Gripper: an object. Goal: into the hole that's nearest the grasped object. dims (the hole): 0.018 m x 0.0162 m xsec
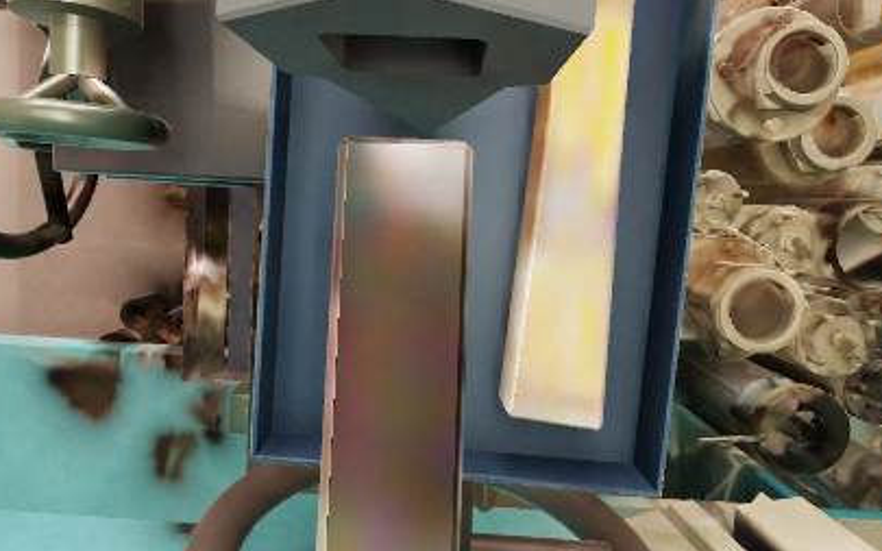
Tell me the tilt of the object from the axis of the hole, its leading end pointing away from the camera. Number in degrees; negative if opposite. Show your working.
Leading end at (401, 149)
30 mm back along its center line: (389, 373)
If it were straight, that would be at (386, 364)
The difference has a component of 10.1 px toward the camera
At about 2.35 px/mm, that's 10.1 / 2.35 = 4.3 mm
Its rear end leans asin(4.3 / 30) = 8° that way, so its leading end points away from the camera
Answer: 8
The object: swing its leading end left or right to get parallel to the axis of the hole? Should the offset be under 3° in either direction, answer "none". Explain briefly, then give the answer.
Leading end at (401, 149)
30 mm back along its center line: (389, 373)
If it were straight, that would be at (386, 364)
The difference has a component of 3.7 px right
At about 7.35 px/mm, that's 3.7 / 7.35 = 0.5 mm
Its rear end leans asin(0.5 / 30) = 1° that way, so its leading end points left
Answer: none
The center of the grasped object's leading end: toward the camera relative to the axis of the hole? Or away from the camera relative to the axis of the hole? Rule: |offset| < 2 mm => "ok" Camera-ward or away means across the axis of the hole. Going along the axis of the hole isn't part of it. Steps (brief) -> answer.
Leading end at (401, 149), hole at (406, 57)
Gap along the axis ≈ 9.8 mm
Pushed straight in, it lands at (406, 75)
Its miss has a component of 18.0 px away from the camera
Scale that way ≈ 1.97 px/mm
Offset = 18.0 / 1.97 = 9.1 mm
Answer: Away
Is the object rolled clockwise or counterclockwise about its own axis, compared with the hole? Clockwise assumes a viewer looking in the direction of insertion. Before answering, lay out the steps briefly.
Across its leading end, its midline runs from (339, 144) to (462, 153)
Matched to the hole, that would run from (341, 147) to (463, 151)
So it's rolled about 11° clockwise
Answer: Clockwise
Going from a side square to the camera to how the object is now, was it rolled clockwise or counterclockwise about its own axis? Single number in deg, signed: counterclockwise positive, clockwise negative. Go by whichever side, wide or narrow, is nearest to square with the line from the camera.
-6
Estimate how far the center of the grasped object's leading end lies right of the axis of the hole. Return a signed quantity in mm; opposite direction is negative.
0.2
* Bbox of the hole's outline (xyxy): [314, 32, 489, 77]
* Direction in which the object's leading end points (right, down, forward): [0.05, -1.00, 0.07]
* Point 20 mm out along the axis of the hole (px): (394, 227)
